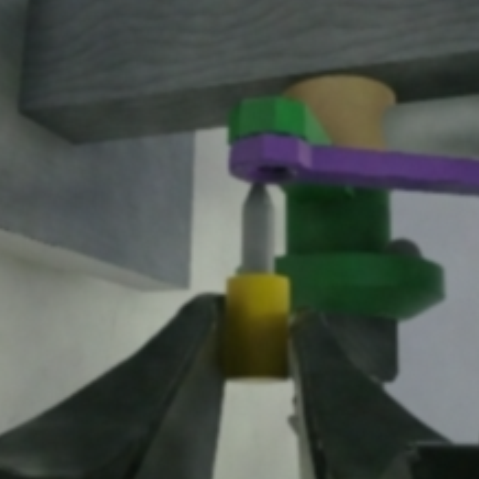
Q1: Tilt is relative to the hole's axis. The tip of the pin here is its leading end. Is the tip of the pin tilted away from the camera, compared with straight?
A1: Yes
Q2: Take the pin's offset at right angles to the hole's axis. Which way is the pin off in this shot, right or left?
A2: It's off to the left.
